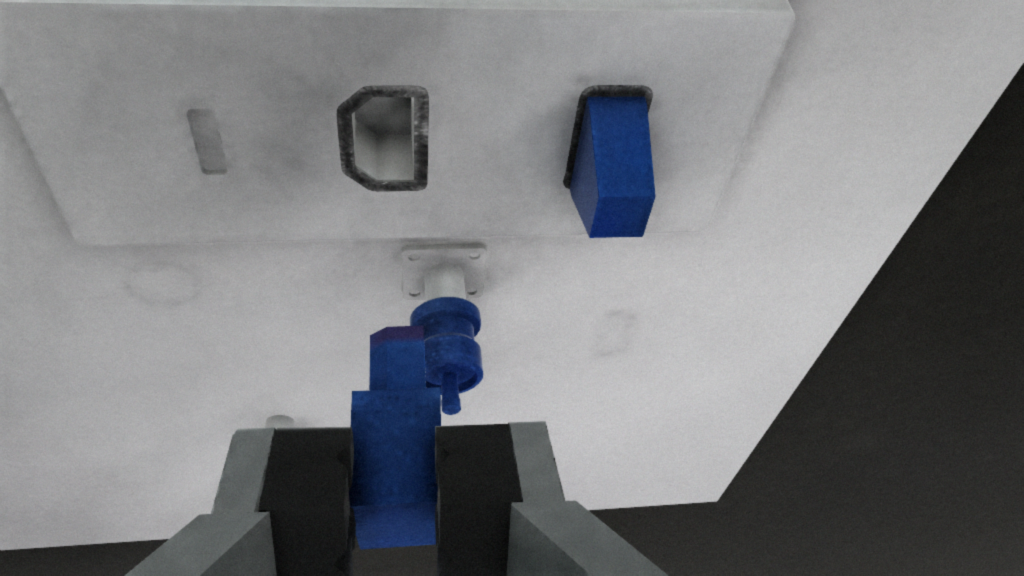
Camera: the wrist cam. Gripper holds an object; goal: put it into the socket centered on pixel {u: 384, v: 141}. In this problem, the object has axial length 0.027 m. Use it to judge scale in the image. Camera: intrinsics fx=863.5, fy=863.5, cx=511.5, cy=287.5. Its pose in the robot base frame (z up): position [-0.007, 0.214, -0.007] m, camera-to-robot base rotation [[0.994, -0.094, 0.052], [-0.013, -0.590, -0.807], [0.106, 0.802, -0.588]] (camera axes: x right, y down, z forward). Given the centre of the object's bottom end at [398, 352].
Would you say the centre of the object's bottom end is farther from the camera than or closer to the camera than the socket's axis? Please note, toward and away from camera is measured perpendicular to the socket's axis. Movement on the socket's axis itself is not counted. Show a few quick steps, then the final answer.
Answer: Leading end at [398, 352], socket at [384, 141]
Gap along the axis ≈ 30.8 mm
Pushed straight in, it lands at [393, 205]
Its miss has a component of 64.0 px farther from the camera
Scale that way ≈ 4.12 px/mm
Offset = 64.0 / 4.12 = 15.5 mm
Final answer: farther

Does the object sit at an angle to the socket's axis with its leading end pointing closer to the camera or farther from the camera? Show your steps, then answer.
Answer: Leading end at [398, 352]
20 mm back along its center line: [401, 476]
If it were straight, that would be at [402, 471]
The difference has a component of 5.3 px farther from the camera
At about 2.96 px/mm, that's 5.3 / 2.96 = 1.8 mm
Its back end leans asin(1.8 / 20) = 5° that way, so its leading end points closer to the camera
Final answer: closer

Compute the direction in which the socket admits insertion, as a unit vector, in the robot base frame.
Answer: [0.00, 0.00, -1.00]

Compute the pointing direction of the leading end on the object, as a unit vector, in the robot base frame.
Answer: [0.02, 0.09, -1.00]

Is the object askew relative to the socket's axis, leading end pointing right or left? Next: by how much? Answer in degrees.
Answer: right, 1°

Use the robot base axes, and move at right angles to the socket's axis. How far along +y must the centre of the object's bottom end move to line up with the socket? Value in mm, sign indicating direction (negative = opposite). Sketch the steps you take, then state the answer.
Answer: Move right ≈ -1.3 mm, along [0.99, -0.10, 0.00]
Move farther from the camera ≈ -15.5 mm, along [-0.10, -0.99, 0.00]
y: -1.3 × -0.1 + -15.5 × -0.99 = 15.5 mm
Final answer: 15.5
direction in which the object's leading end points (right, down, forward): [-0.09, -0.85, 0.52]
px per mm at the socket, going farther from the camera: 4.5
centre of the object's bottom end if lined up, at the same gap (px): [388, 294]
